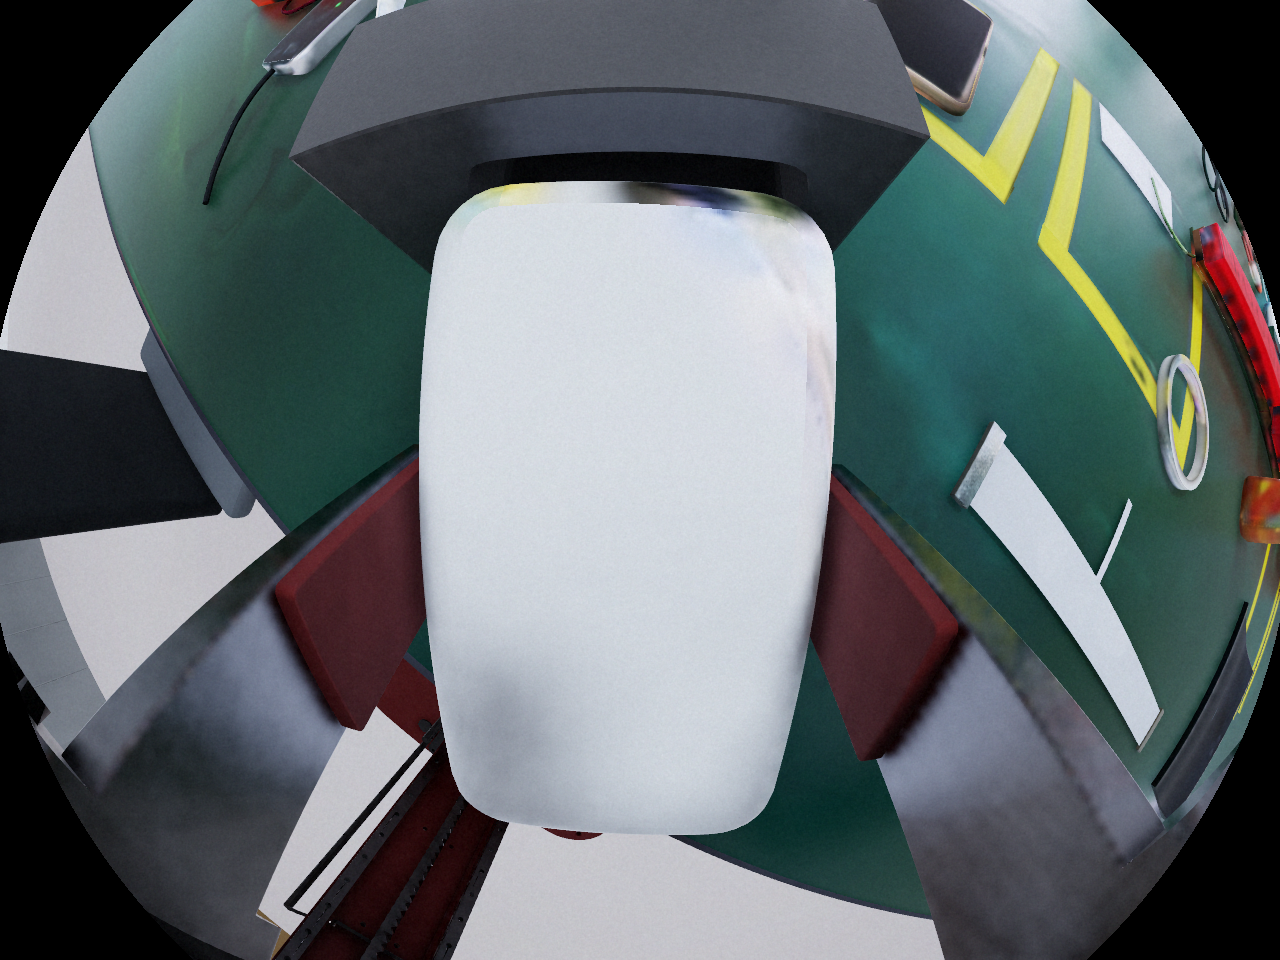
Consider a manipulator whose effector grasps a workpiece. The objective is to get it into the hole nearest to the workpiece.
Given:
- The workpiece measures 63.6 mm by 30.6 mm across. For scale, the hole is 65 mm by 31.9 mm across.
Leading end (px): x=637, y=210
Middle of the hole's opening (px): x=636, y=199
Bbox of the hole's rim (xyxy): [453, 166, 820, 246]
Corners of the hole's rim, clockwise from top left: x=453, y=166, x=820, y=169, x=777, y=246, x=504, y=240
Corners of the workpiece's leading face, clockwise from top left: x=475, y=180, x=800, y=192, x=761, y=248, x=514, y=238
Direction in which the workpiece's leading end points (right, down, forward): [0.05, -0.99, -0.11]
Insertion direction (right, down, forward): [0.04, -1.00, -0.03]
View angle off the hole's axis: 56°
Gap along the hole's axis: 8 mm
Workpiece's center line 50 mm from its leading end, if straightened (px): x=623, y=495
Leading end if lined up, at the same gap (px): x=634, y=232
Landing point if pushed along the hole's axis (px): x=638, y=176
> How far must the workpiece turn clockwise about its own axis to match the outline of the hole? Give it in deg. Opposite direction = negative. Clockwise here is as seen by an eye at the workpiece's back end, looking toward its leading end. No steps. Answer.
-2
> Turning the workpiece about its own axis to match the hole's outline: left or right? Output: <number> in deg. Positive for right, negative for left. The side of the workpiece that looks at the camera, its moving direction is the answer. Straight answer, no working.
-2
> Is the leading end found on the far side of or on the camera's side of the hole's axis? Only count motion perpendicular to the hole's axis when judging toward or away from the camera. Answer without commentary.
Camera's side
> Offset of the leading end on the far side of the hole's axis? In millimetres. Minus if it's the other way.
-8
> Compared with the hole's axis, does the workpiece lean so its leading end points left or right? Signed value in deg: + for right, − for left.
0
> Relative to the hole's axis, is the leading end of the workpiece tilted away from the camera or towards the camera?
Towards
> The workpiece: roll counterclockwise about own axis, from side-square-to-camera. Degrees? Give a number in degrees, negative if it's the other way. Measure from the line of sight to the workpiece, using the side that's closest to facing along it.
2
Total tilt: 4°
